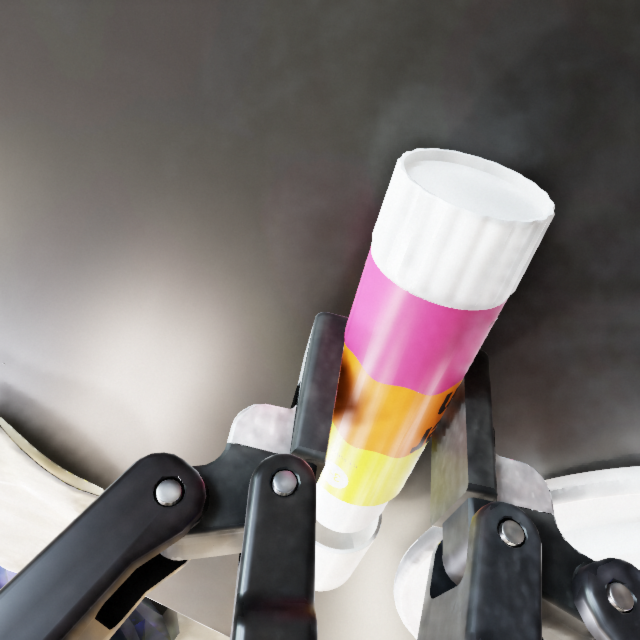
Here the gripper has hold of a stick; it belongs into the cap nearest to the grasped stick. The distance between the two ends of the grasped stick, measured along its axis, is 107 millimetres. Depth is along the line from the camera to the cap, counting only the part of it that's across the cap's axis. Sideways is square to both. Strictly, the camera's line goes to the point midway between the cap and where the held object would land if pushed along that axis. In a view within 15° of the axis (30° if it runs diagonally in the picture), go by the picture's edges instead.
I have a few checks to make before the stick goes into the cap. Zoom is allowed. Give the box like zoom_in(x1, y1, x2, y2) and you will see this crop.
zoom_in(160, 180, 530, 550)
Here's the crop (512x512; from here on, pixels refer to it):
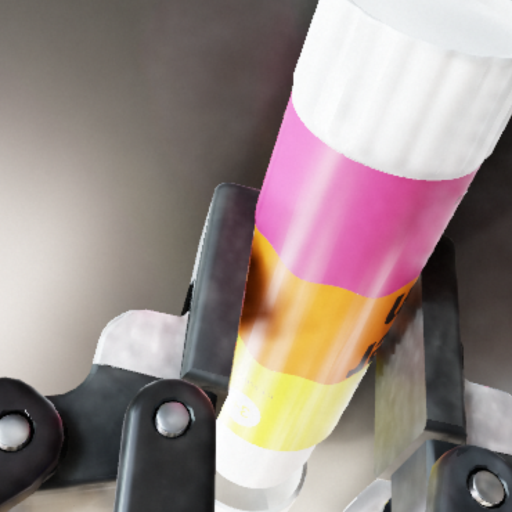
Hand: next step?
It's lined up and straight, so guide it straight in.
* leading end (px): (251,438)
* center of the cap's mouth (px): (245,451)
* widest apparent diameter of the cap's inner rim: 123 px
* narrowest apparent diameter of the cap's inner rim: 105 px
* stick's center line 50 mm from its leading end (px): (313,292)
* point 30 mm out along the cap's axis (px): (281,377)
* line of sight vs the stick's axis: 33.8 degrees
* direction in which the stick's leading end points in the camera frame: [-0.20, 0.76, 0.62]
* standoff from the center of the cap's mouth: 5.6 mm
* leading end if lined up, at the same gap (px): (251,438)
